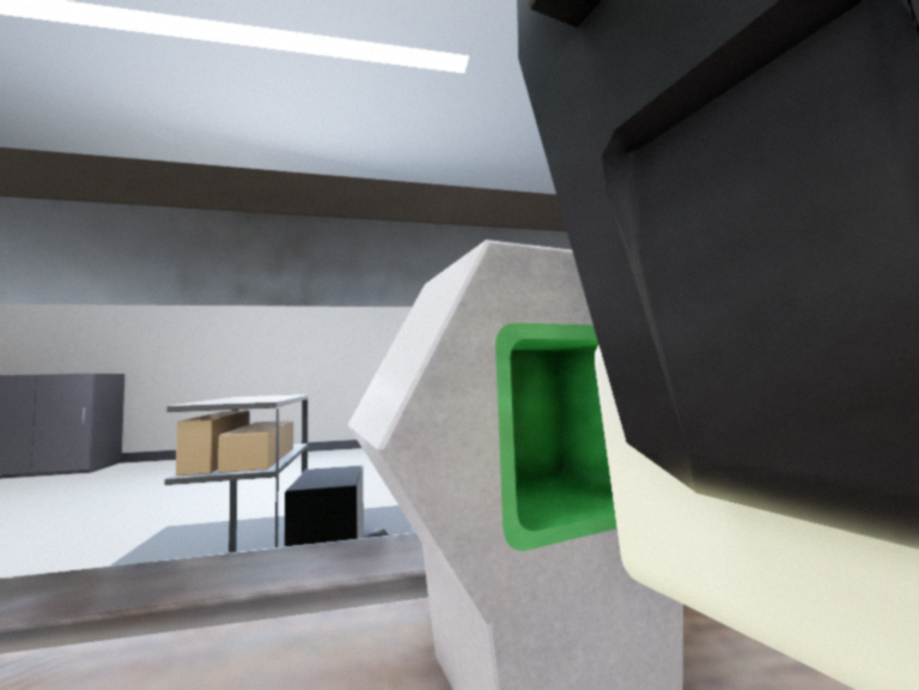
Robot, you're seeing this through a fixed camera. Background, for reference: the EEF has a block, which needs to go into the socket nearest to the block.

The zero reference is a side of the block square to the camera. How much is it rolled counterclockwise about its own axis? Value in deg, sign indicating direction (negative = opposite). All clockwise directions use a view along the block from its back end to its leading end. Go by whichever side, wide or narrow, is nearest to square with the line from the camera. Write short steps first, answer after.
Across its leading end, its midline runs from (665, 337) to (700, 555)
Square to the camera, that would run from (677, 338) to (687, 558)
So it's rolled about 10° counterclockwise
Final answer: +10
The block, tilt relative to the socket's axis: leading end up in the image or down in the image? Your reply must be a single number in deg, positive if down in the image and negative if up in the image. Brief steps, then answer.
Leading end at (682, 442)
10 mm back along its center line: (759, 448)
If it were straight, that would be at (760, 454)
The difference has a component of 6.7 px up in the image
At about 8.63 px/mm, that's 6.7 / 8.63 = 0.8 mm
Its back end leans asin(0.8 / 10) = 5° that way, so its leading end points down in the image
Final answer: +5
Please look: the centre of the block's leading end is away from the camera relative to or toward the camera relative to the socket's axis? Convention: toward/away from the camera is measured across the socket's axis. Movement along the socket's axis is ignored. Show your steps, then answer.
Leading end at (682, 442), socket at (588, 427)
Gap along the axis ≈ 21.6 mm
Pushed straight in, it lands at (579, 425)
Its miss has a component of 8.9 px toward the camera
Scale that way ≈ 4.13 px/mm
Offset = 8.9 / 4.13 = 2.2 mm
Final answer: toward
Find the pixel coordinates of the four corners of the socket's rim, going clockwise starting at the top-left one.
(509, 338), (645, 339), (657, 504), (517, 535)
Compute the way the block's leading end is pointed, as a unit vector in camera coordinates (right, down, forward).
[-0.40, 0.16, 0.90]
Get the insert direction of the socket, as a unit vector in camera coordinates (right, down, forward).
[-0.39, 0.08, 0.92]
